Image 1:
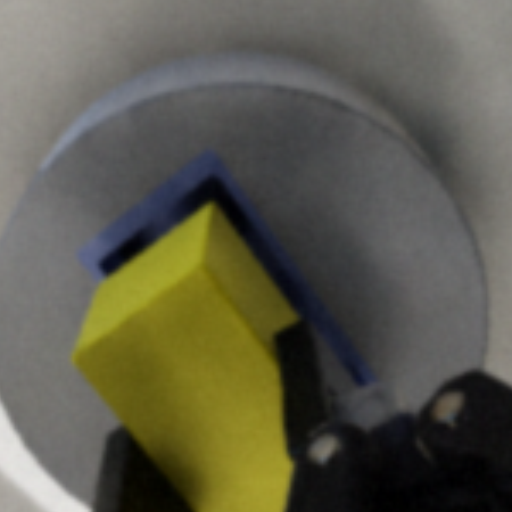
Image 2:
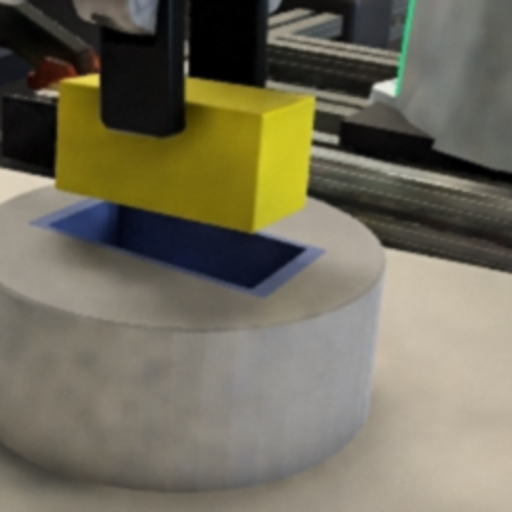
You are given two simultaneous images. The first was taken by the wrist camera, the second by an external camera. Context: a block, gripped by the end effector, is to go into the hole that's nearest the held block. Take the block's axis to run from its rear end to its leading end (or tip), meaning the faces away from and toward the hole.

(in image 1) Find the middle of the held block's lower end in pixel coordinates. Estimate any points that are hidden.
[238, 353]
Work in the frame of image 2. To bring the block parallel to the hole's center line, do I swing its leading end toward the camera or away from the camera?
away
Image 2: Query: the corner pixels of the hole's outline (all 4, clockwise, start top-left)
[45, 224], [120, 194], [314, 250], [249, 289]
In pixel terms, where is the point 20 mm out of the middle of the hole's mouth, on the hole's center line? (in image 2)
[182, 164]
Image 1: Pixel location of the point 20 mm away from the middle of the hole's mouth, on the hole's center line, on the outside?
[240, 374]
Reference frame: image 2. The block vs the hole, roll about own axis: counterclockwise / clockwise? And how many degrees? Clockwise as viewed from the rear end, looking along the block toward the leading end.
1° clockwise
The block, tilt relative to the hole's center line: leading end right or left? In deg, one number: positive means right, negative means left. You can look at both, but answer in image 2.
1
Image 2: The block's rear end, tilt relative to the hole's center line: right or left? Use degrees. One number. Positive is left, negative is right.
1
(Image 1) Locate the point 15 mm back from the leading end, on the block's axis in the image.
[238, 394]
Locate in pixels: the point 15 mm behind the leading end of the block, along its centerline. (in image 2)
[183, 142]
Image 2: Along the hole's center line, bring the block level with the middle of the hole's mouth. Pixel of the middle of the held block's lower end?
[179, 237]
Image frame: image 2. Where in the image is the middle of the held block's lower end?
[181, 199]
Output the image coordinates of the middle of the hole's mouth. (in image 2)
[179, 237]
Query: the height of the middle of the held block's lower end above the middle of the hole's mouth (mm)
10.4
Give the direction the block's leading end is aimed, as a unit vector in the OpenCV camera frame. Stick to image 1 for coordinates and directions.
[-0.01, -0.31, 0.95]
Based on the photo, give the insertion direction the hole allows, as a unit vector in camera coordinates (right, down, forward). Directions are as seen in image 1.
[-0.03, -0.23, 0.97]
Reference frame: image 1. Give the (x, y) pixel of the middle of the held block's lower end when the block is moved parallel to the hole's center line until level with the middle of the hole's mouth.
[238, 332]
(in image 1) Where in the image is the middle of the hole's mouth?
[239, 331]
